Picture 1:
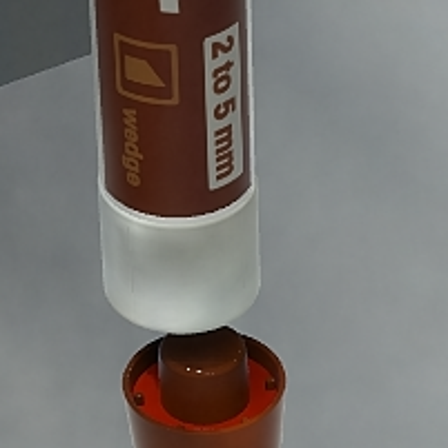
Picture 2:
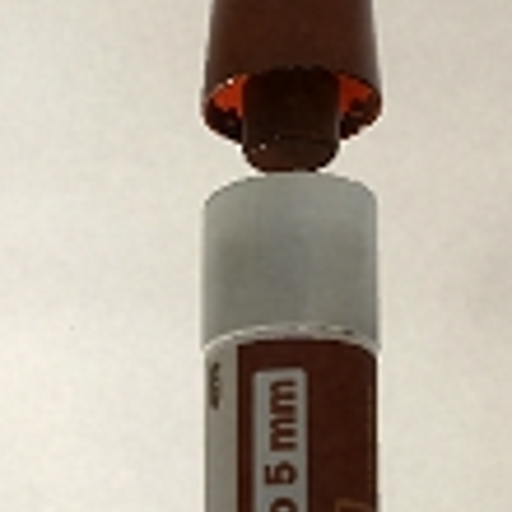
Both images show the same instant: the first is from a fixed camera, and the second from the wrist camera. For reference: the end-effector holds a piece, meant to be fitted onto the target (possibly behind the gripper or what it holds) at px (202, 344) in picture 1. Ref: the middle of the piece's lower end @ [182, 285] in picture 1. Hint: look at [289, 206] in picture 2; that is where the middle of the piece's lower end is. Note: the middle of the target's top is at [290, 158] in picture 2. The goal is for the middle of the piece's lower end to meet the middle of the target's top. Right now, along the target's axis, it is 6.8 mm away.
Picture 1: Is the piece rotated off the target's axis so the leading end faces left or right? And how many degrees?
left, 1 degree
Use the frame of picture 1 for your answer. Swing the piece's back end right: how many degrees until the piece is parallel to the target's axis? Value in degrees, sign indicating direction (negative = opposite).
-1
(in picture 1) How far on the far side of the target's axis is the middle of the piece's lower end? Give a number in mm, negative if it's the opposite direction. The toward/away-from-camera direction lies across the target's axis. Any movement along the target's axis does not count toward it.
2.8
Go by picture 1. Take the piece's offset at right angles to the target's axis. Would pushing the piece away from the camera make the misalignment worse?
Yes
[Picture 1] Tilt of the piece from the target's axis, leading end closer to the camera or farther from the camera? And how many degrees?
farther, 1 degree
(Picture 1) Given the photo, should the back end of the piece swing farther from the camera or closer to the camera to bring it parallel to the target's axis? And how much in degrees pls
farther, 1 degree
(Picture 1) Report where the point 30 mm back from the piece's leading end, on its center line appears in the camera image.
[173, 75]
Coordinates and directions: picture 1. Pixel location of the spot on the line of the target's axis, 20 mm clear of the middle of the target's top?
[194, 209]
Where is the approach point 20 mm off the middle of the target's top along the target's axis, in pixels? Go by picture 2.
[289, 340]
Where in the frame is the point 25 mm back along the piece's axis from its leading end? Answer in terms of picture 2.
[290, 443]
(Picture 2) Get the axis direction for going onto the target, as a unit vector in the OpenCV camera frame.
[0.03, -0.98, 0.18]
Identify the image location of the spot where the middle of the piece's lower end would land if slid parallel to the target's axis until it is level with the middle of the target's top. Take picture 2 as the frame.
[289, 144]
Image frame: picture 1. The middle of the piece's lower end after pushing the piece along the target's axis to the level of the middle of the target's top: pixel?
[185, 330]
